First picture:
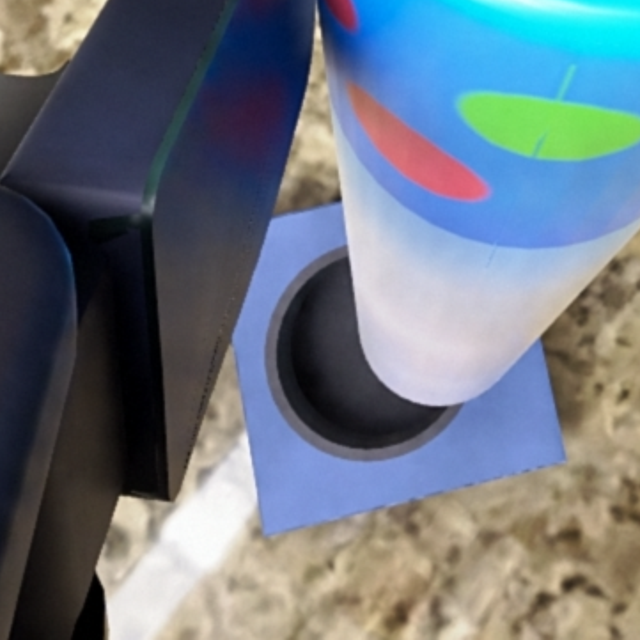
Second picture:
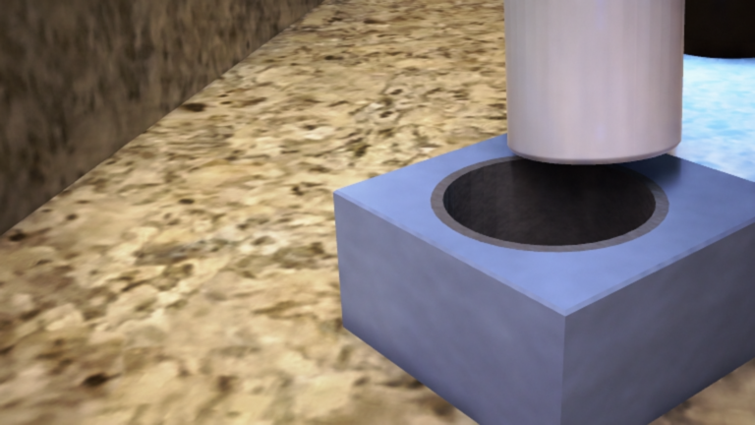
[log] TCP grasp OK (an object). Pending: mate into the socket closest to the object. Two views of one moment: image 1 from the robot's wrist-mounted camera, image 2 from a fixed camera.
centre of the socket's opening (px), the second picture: (547, 197)
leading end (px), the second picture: (592, 146)
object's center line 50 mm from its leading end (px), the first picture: (448, 282)
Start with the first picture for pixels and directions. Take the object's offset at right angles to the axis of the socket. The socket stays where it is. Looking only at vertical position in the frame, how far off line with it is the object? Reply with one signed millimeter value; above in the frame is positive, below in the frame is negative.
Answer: +6 mm
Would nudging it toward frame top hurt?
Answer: Yes
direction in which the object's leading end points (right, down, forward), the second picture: [0.08, 0.96, 0.27]
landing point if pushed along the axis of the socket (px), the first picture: (441, 319)
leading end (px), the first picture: (440, 320)
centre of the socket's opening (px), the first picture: (372, 348)
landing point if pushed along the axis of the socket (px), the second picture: (591, 172)
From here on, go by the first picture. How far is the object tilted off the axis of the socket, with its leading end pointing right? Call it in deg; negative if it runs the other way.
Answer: -2
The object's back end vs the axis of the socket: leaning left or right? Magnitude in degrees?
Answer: right, 2°
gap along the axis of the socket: 6 mm
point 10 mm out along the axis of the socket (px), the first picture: (369, 351)
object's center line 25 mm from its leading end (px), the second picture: (591, 21)
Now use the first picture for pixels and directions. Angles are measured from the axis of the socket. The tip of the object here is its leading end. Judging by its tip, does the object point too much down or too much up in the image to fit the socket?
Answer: down
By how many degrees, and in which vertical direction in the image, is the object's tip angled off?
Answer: 9° down
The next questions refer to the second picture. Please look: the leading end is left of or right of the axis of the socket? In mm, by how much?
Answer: right, 8 mm
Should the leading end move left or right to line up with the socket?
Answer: left
